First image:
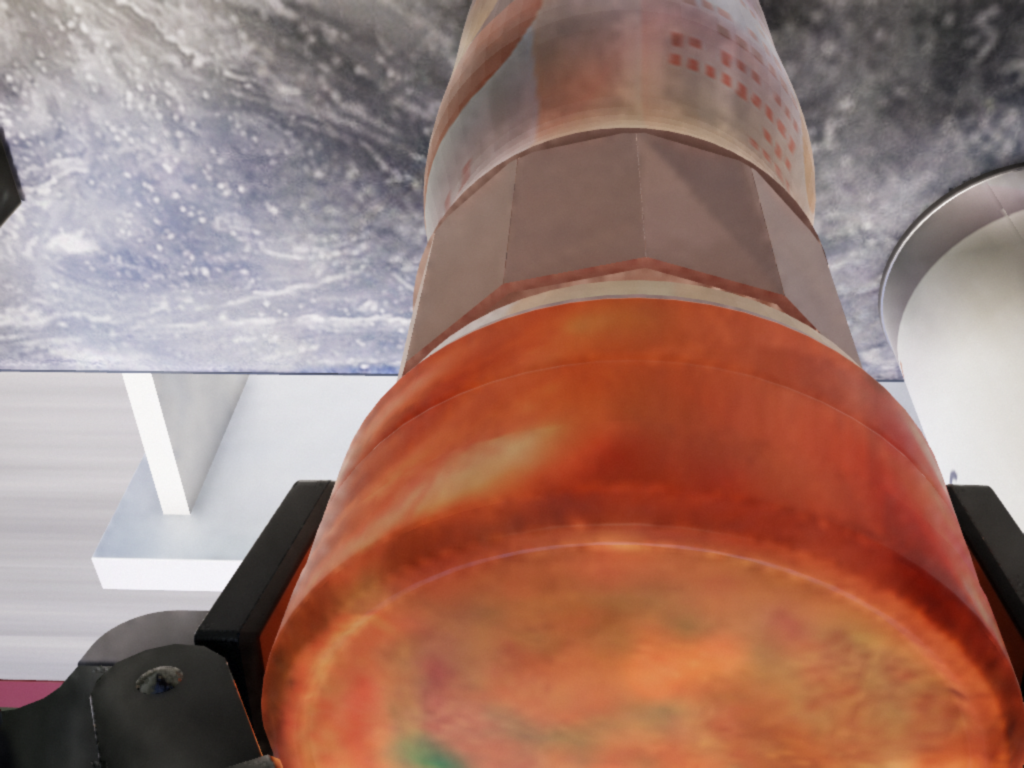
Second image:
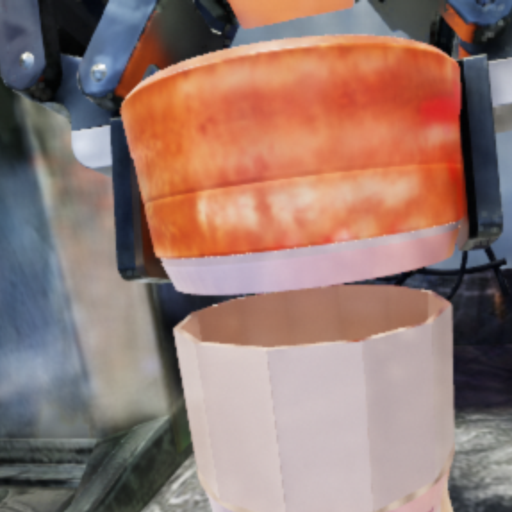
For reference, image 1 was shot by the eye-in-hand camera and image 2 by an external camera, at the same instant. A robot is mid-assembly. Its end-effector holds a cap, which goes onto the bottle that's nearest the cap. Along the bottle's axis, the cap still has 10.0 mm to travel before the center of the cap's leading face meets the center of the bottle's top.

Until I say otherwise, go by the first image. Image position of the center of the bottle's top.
[625, 473]
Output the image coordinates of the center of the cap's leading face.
[633, 509]
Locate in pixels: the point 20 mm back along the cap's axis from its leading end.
[632, 636]
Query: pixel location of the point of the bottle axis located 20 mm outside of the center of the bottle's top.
[629, 586]
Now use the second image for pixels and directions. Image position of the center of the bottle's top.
[313, 308]
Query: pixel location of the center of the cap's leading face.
[314, 265]
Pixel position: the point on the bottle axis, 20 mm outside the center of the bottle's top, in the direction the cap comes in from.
[305, 224]
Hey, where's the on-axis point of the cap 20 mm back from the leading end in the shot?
[303, 180]
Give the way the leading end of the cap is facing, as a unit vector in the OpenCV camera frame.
[0.12, 0.96, 0.24]
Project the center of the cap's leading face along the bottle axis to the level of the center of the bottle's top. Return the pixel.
[318, 305]
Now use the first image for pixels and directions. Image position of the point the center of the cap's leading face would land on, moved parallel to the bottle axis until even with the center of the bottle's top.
[631, 456]
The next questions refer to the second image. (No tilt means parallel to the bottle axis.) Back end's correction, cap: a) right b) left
a
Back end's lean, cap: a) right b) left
b
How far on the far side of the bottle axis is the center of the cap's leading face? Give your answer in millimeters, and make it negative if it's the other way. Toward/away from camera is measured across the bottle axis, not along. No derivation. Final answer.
2.7
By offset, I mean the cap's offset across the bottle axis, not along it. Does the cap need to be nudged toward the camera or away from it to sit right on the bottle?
Toward it
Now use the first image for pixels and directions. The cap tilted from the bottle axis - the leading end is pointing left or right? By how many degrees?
2° right
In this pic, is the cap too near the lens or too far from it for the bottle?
Too near
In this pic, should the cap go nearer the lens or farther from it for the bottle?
Farther
